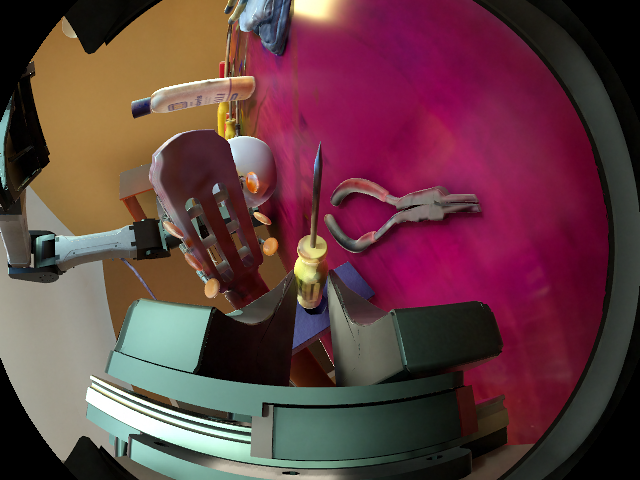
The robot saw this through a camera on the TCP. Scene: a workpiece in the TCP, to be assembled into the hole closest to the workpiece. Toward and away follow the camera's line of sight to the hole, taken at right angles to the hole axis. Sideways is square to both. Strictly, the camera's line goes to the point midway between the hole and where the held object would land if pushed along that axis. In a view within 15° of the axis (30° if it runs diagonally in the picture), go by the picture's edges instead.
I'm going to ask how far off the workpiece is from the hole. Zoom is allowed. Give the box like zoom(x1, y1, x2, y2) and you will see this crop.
zoom(270, 230, 380, 340)
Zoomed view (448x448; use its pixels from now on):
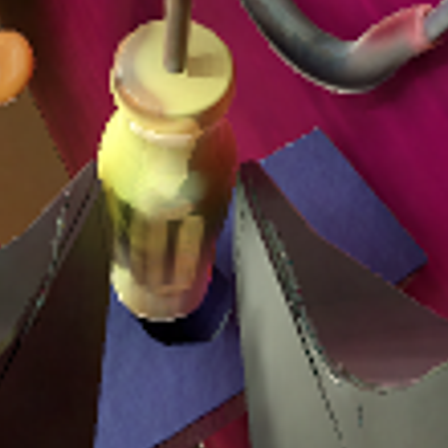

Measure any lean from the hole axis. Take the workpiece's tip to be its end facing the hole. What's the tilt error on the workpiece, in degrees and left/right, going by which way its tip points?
7.1° right

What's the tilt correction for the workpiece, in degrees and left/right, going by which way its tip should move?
7.1° left

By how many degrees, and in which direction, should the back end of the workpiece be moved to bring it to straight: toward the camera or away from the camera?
3.8°, away from the camera

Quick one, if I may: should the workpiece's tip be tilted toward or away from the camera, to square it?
Toward

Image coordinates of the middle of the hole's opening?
(180, 296)

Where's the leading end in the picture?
(161, 279)

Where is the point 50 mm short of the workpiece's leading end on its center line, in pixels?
(170, 135)

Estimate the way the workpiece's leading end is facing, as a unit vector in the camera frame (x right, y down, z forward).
[-0.06, 0.61, 0.79]

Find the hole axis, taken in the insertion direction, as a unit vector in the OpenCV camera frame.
[-0.20, 0.61, 0.77]

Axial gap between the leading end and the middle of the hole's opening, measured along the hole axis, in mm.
6.7 mm

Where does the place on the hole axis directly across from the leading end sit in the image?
(186, 282)

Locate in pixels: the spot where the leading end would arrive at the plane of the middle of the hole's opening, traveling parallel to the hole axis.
(155, 293)

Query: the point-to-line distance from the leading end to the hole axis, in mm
4.8 mm
